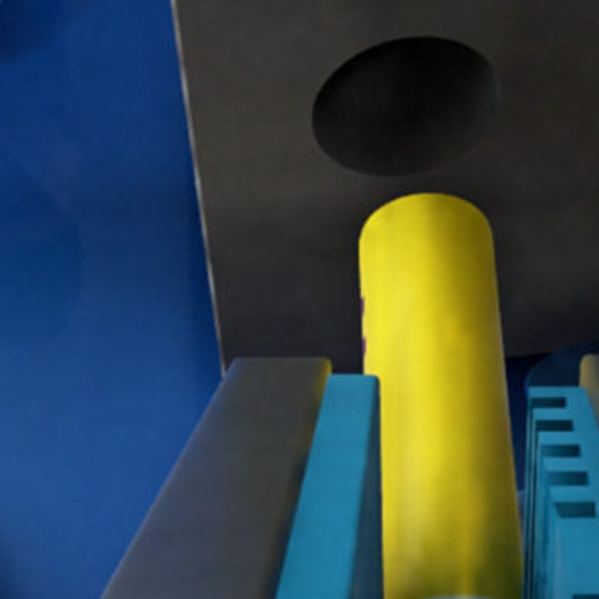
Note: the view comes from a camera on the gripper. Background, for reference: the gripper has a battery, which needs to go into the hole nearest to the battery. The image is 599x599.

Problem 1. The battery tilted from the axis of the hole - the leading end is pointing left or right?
right
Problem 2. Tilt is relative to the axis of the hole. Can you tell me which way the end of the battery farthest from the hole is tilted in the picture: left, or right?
Left
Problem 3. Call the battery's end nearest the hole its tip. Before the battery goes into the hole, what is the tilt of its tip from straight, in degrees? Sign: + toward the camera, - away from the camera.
-4.3°
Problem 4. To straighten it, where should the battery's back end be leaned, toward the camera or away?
It should be leaned away from the camera.
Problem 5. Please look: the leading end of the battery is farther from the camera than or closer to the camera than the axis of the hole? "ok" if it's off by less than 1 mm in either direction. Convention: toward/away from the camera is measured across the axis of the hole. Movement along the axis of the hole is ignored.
farther
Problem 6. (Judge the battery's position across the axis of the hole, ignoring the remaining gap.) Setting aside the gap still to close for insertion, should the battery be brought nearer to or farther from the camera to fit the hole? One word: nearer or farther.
nearer
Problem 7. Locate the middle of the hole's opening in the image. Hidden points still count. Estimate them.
(406, 110)
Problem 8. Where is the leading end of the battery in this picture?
(425, 236)
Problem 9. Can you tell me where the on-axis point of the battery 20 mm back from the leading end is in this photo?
(439, 454)
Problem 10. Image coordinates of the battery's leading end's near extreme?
(415, 190)
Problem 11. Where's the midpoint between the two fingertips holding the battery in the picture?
(454, 536)
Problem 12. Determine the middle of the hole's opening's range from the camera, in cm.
11.3 cm
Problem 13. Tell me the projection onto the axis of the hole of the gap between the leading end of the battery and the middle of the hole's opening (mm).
8.9
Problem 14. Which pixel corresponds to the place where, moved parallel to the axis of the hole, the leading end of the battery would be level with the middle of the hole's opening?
(406, 147)
